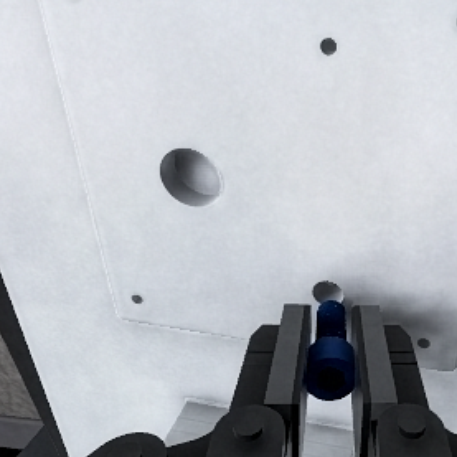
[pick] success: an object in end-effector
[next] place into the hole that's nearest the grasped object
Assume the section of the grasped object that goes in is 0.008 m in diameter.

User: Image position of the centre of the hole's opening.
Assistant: (327, 294)
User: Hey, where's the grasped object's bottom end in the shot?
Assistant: (331, 311)
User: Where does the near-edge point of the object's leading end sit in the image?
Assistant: (335, 299)
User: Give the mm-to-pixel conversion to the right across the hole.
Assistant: 3.5
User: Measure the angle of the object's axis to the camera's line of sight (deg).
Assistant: 32.9
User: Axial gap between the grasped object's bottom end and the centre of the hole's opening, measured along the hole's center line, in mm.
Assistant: 4 mm
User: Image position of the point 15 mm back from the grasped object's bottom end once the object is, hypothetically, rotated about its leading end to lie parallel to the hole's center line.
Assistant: (317, 350)
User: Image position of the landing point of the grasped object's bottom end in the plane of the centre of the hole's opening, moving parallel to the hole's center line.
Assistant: (334, 301)
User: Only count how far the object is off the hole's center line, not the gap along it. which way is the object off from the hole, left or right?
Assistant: right
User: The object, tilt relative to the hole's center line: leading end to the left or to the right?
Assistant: Left
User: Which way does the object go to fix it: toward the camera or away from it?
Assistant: Toward the camera, 2 mm.
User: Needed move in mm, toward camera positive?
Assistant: 2 mm
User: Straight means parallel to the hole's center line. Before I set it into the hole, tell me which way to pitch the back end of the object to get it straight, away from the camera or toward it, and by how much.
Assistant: Away from the camera by 11.5°
